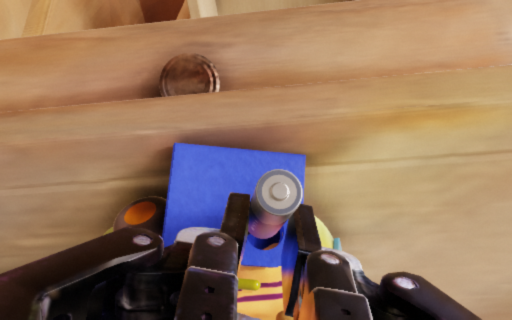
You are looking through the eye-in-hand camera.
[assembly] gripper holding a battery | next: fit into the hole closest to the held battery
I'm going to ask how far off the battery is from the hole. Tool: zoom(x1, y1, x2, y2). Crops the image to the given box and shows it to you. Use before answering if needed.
zoom(200, 180, 300, 280)
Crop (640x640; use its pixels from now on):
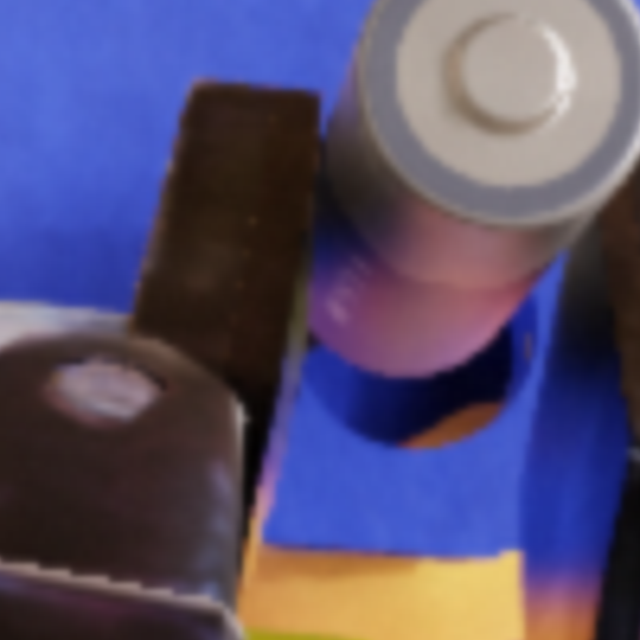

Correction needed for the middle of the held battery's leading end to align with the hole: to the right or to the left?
right

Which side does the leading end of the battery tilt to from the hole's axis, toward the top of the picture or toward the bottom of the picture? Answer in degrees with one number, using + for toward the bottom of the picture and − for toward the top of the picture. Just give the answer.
0

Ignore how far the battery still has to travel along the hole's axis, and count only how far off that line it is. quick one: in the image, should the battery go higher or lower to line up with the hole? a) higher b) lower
b

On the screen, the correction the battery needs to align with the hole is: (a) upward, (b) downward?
(b) downward

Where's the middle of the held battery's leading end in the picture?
(402, 260)

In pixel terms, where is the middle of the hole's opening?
(414, 323)

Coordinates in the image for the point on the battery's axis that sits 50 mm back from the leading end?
(509, 71)

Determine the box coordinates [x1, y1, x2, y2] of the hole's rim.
[291, 201, 537, 448]

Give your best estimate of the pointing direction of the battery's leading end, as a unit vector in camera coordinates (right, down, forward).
[-0.08, 0.29, 0.95]

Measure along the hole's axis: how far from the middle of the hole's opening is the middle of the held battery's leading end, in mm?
Hard to tell when looking along the axis: roughly 0 to 21 mm. A look from the side would settle it.

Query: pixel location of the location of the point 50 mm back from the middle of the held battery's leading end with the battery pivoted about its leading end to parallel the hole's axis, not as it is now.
(505, 79)

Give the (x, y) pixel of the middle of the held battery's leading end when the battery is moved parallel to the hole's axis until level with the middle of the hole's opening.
(380, 299)
